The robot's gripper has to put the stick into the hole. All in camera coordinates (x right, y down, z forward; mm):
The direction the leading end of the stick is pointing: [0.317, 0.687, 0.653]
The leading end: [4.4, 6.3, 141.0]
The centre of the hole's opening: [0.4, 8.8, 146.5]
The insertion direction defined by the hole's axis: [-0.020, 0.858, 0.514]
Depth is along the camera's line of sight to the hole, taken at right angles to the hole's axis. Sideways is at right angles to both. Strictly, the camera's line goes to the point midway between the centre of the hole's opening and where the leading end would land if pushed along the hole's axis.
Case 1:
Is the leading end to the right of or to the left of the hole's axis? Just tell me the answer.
Right
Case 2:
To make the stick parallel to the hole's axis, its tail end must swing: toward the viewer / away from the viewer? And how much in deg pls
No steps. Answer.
13° away
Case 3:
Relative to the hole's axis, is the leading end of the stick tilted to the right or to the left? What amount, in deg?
19° right
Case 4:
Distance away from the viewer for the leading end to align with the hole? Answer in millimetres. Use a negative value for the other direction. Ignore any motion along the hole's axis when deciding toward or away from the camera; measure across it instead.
3.3
